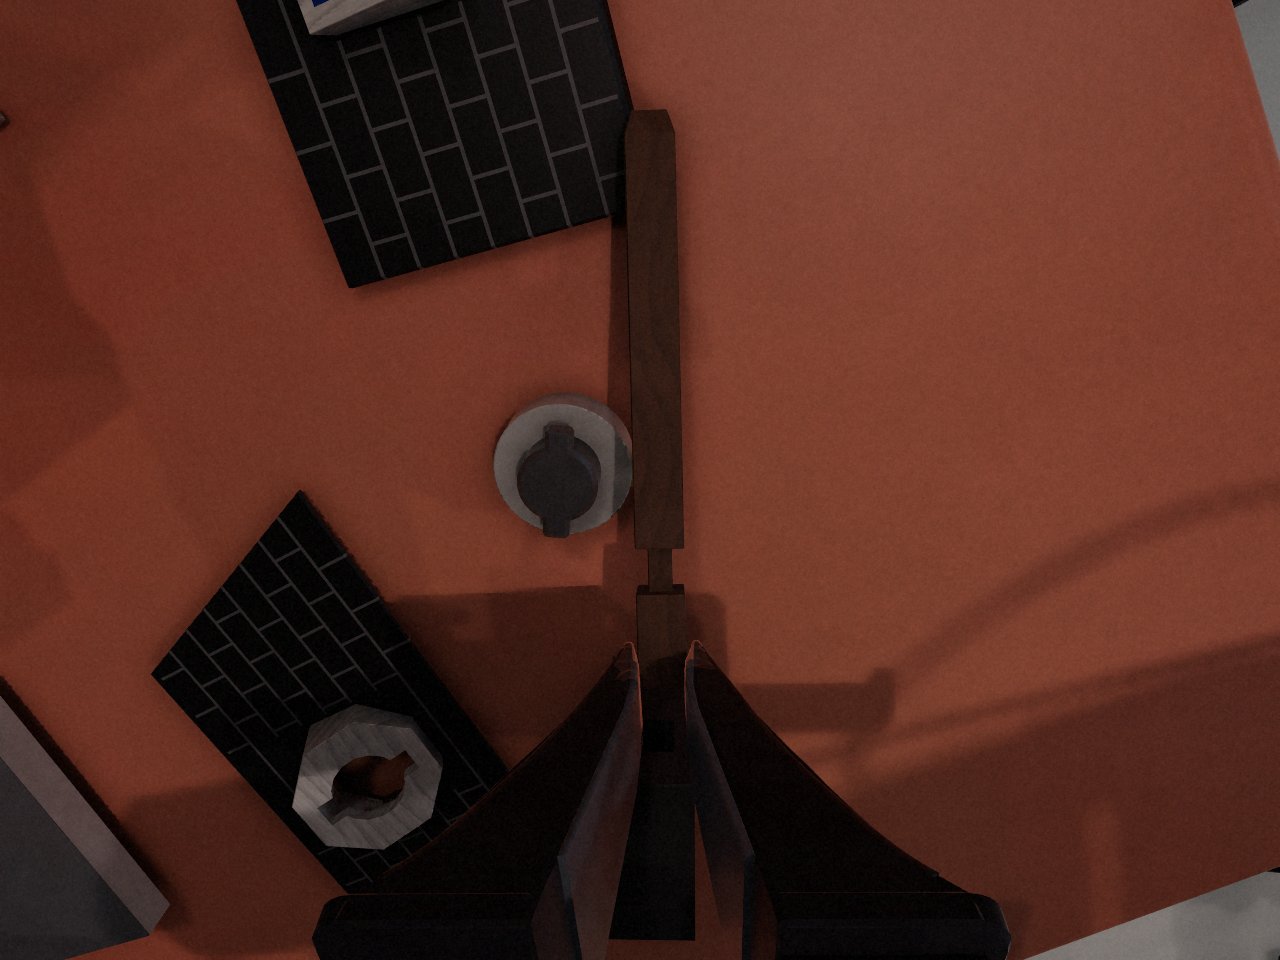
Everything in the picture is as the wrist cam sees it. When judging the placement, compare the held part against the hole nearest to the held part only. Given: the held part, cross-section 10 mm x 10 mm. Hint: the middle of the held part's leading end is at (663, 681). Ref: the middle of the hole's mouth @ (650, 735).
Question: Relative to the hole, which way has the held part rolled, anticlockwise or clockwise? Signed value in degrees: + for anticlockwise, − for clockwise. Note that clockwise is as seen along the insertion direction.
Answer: 1
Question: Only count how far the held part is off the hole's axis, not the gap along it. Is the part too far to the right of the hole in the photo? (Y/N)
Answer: Y
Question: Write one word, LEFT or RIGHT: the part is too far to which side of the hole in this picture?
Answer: RIGHT
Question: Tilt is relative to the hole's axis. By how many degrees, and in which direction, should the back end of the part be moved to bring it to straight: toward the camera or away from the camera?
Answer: 18°, toward the camera
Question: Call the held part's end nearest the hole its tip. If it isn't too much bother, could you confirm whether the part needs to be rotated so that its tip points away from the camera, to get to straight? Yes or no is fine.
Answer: Yes
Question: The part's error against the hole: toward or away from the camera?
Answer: Toward
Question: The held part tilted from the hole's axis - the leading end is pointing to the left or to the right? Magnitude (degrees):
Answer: 0 degrees
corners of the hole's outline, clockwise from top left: (628, 720), (674, 720), (674, 751), (625, 751)
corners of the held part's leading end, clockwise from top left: (640, 674), (686, 673), (687, 688), (638, 689)
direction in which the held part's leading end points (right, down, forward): [0.03, 1.00, 0.07]
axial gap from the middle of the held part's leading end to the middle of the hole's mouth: 21.6 mm
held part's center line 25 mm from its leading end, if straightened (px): (660, 575)
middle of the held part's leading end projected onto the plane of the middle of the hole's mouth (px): (664, 763)
